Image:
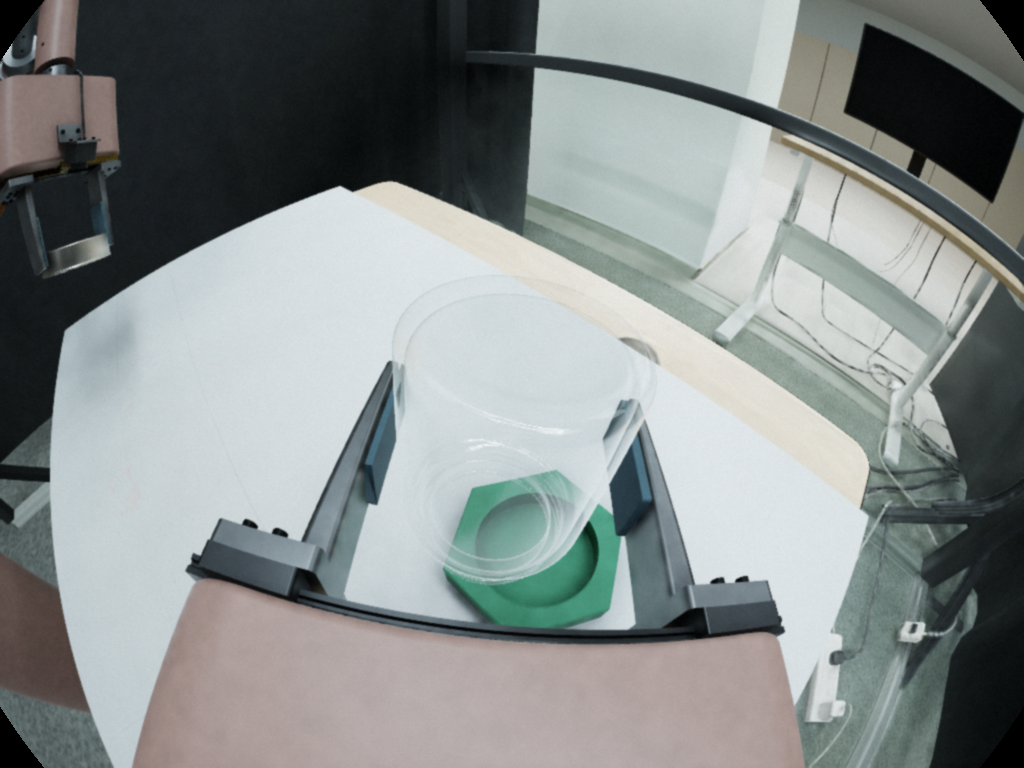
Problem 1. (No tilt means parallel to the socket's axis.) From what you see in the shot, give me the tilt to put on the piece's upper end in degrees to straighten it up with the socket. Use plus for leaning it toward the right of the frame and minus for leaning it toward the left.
-6.2°
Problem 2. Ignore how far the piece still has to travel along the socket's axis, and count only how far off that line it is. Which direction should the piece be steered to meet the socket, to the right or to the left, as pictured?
It should be steered to the right.
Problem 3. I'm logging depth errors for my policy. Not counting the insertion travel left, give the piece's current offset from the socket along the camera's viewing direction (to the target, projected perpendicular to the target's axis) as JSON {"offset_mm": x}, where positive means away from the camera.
{"offset_mm": -3}
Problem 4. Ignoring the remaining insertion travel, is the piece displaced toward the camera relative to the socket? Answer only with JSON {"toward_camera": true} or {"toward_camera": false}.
{"toward_camera": true}
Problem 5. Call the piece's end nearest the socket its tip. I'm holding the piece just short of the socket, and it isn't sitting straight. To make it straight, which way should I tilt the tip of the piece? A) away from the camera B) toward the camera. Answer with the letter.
A
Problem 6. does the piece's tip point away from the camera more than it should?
no
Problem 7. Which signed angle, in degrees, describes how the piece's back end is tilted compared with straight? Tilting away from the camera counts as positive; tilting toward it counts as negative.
+7.3°
